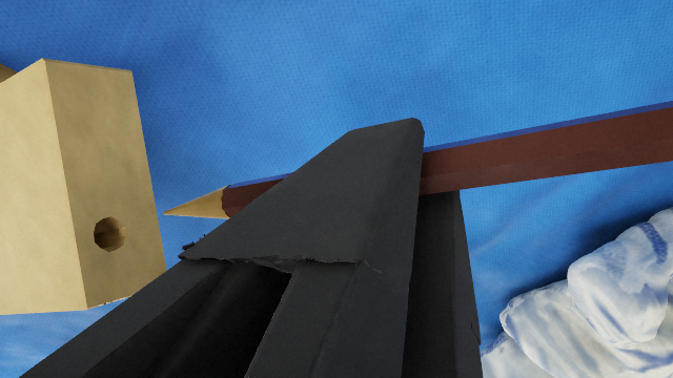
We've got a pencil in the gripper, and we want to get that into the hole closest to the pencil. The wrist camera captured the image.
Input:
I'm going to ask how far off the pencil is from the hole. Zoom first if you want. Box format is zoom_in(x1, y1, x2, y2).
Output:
zoom_in(50, 100, 270, 320)
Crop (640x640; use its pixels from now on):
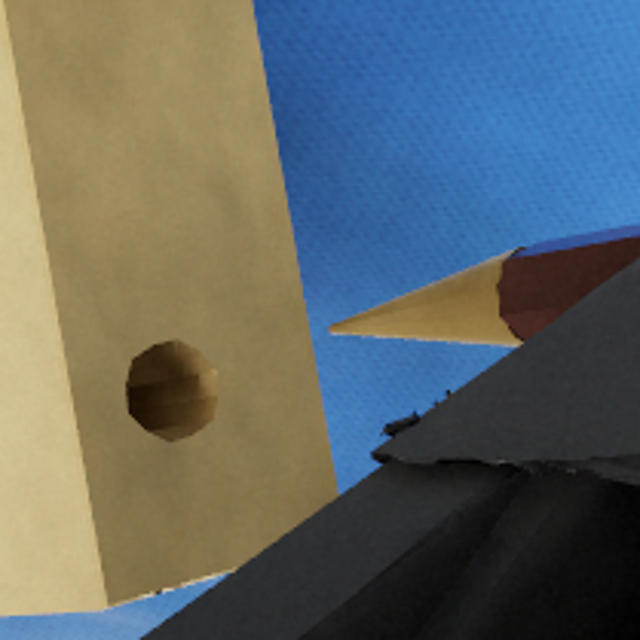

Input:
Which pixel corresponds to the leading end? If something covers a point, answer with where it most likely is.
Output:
(331, 329)

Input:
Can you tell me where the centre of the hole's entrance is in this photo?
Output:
(173, 390)

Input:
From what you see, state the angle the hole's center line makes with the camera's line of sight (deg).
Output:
32 degrees

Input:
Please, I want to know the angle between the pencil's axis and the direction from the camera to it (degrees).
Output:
39 degrees

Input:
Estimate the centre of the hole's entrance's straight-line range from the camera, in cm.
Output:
12.4 cm

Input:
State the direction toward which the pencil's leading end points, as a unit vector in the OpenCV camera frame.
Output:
[-0.84, 0.13, 0.52]

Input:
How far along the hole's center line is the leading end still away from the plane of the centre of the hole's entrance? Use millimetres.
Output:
17.9 mm

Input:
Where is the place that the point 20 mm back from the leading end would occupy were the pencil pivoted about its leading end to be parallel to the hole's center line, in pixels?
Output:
(528, 287)

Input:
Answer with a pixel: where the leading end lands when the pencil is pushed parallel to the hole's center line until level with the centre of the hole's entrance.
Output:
(186, 360)

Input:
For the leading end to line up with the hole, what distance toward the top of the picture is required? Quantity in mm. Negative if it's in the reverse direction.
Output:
-2.1

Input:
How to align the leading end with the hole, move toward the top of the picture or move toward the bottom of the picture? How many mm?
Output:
down, 2.1 mm

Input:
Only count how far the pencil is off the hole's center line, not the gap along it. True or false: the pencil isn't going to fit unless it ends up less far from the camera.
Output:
True

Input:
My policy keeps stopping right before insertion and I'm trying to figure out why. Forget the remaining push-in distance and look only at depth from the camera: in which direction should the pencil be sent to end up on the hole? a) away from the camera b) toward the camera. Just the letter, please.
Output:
b
